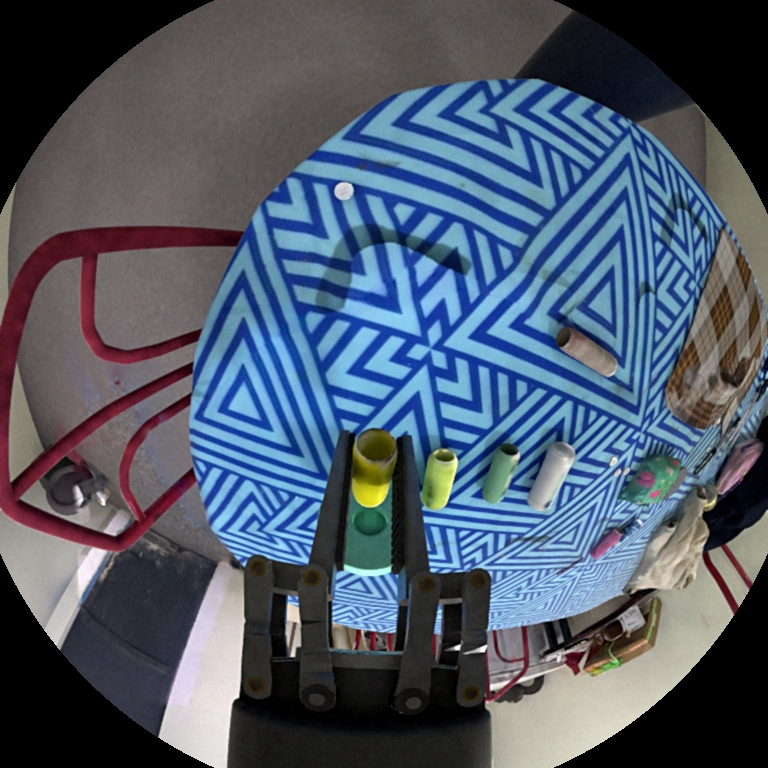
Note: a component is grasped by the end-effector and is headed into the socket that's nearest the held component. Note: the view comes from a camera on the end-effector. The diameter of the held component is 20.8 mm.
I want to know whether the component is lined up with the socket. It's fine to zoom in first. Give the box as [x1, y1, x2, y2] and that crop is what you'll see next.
[280, 390, 470, 580]
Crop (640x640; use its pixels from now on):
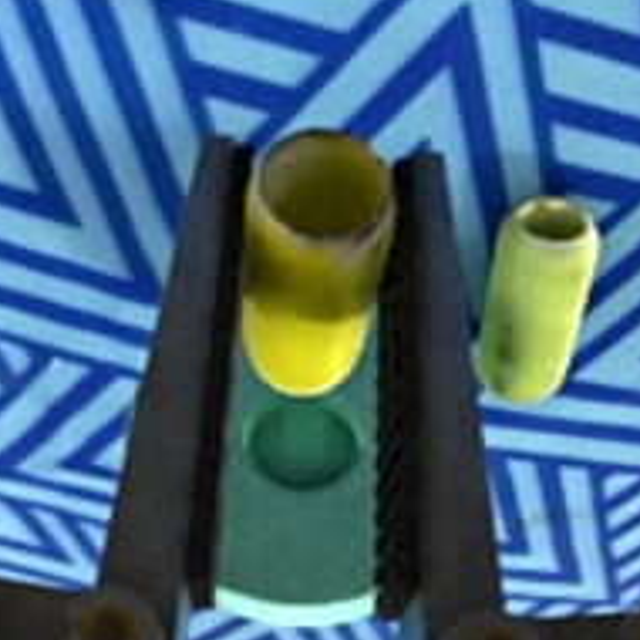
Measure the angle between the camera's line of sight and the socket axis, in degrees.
22°
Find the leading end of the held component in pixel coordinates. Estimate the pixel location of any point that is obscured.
[301, 348]
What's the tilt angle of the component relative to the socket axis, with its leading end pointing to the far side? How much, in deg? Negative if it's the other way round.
+5
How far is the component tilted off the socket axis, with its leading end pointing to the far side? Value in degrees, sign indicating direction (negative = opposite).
+5
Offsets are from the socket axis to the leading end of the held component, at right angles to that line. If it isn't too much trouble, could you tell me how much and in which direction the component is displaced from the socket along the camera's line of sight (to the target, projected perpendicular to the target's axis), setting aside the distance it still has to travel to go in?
3 mm away from the camera
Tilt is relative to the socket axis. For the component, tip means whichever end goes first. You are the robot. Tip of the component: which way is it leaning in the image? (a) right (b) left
b
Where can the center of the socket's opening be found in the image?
[302, 436]
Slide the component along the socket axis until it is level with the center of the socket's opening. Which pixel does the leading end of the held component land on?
[301, 422]
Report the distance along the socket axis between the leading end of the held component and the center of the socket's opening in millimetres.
35 mm
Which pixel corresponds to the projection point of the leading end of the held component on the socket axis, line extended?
[302, 364]
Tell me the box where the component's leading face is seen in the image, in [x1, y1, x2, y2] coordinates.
[251, 304, 351, 395]
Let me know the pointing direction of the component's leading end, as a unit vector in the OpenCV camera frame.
[-0.09, 0.70, 0.71]
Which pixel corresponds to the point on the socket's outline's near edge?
[302, 491]
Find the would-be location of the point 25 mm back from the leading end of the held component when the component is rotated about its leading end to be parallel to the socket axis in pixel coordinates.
[301, 278]
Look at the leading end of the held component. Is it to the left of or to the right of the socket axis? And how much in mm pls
0 mm
